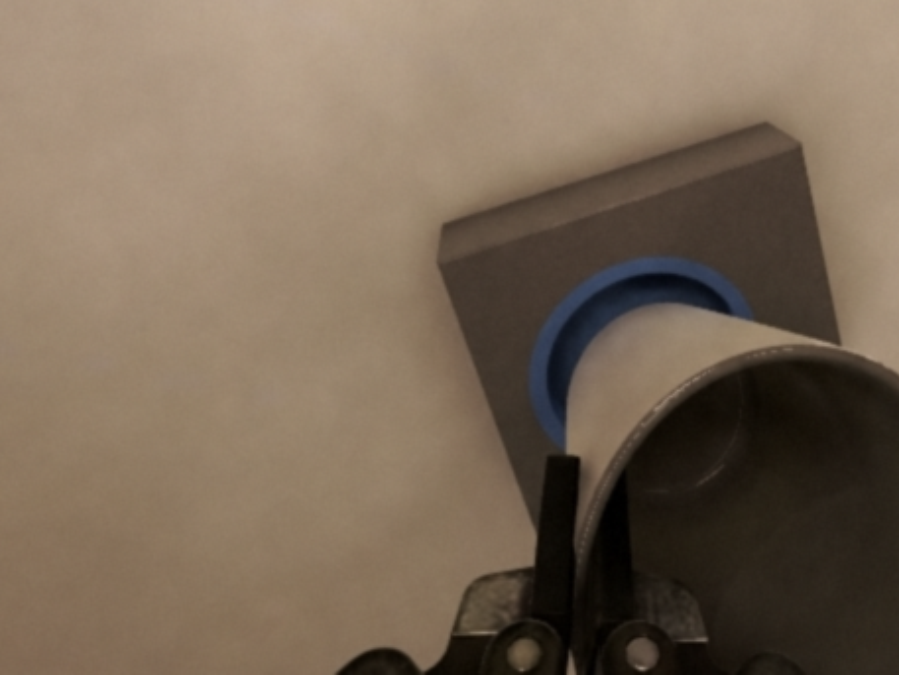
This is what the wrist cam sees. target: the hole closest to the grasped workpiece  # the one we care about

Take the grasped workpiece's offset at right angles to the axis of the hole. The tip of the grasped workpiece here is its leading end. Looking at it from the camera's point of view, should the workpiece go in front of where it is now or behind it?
front

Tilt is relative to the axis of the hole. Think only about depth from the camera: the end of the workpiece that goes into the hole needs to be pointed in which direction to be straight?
Toward the camera

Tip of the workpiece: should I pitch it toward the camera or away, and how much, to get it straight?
Toward, 20°
